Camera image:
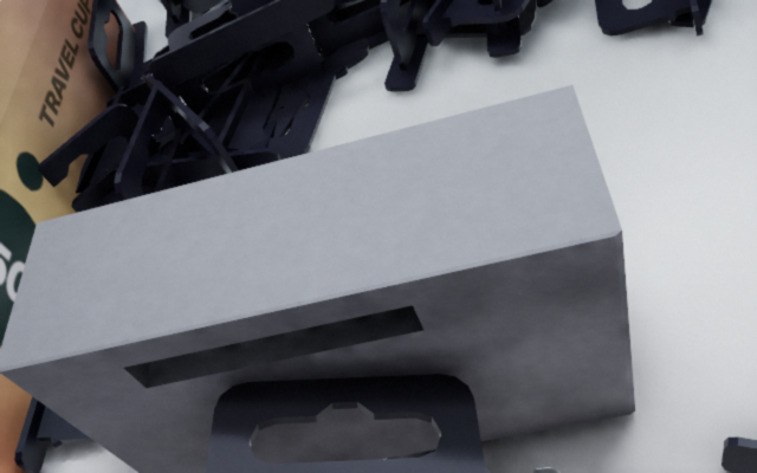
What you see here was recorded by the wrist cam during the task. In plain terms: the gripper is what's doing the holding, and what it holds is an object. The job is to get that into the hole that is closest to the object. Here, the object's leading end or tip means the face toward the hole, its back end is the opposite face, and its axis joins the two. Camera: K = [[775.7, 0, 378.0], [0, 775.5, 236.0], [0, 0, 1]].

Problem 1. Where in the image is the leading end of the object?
(344, 381)

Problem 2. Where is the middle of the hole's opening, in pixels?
(271, 349)

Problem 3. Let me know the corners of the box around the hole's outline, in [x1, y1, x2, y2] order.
[123, 305, 424, 388]

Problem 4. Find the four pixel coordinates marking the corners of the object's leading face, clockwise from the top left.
(227, 382), (459, 373), (459, 379), (229, 389)

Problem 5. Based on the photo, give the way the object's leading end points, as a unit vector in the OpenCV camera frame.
[-0.05, -0.69, 0.73]

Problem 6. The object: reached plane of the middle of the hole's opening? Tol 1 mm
yes

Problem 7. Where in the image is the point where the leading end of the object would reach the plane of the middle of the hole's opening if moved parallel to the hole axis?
(344, 379)

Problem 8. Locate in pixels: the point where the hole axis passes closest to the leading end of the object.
(271, 351)

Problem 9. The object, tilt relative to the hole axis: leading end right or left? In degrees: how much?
right, 1°

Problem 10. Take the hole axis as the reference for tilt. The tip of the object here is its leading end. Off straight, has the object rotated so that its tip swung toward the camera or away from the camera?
Away from the camera

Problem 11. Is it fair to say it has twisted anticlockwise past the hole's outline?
No

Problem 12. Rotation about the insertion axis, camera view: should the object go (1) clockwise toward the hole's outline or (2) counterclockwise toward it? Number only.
2

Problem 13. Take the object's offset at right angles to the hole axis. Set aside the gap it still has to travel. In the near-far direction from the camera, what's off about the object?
It's too far from the camera.

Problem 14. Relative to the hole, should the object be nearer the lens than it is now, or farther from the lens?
Nearer
